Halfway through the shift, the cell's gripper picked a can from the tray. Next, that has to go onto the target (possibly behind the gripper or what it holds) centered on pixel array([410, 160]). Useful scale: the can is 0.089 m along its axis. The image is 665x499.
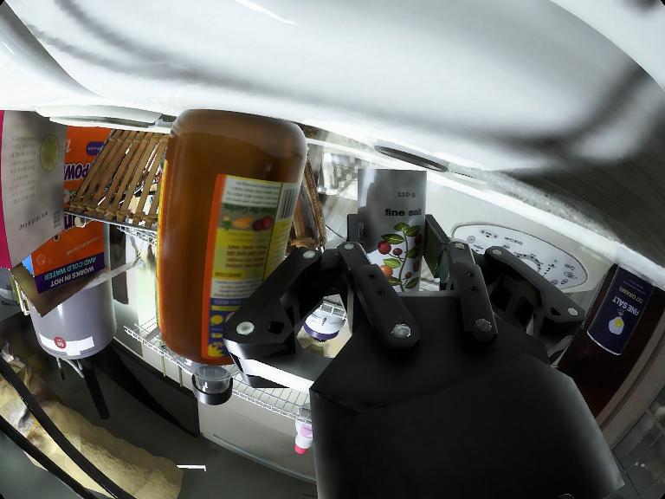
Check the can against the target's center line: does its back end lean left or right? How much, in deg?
15.6° right
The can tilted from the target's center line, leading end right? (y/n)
No
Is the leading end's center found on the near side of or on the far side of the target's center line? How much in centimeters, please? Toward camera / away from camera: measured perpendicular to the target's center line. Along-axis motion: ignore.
Hard to tell from this view: somewhere between 0.0 cm and 2.8 cm to the far side. A closer look or another angle would help.
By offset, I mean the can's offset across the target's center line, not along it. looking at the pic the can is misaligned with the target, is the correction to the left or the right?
to the right
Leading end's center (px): (392, 169)
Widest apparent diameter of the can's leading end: 70 px
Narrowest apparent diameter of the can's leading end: 1 px
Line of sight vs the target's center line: 85.8°
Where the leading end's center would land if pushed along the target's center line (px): (395, 158)
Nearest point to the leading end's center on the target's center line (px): (406, 172)
